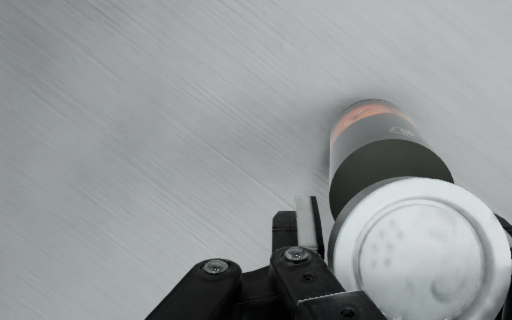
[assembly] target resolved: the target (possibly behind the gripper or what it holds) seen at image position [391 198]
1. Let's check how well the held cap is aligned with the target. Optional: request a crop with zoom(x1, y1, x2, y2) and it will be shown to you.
zoom(200, 10, 510, 320)
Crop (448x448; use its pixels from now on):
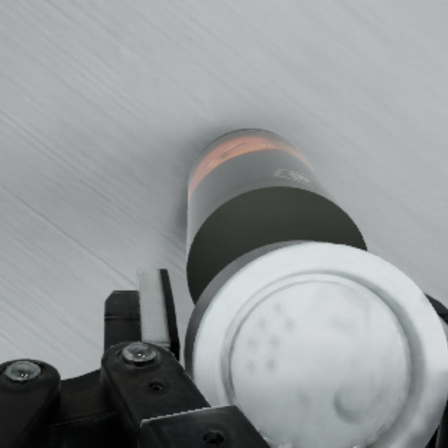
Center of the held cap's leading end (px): [299, 355]
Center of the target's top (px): [276, 273]
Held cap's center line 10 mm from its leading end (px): [316, 367]
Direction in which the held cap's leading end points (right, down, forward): [0.03, -0.01, 1.00]
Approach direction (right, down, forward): [0.15, -0.28, 0.95]
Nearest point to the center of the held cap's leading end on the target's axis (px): [300, 352]
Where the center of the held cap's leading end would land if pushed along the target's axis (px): [275, 275]

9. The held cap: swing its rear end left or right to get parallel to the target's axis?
Left

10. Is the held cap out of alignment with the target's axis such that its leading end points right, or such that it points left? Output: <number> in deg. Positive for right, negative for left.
-11

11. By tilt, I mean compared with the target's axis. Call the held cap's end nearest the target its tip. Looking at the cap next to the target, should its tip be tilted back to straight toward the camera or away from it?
Its tip should be tilted back toward the camera.
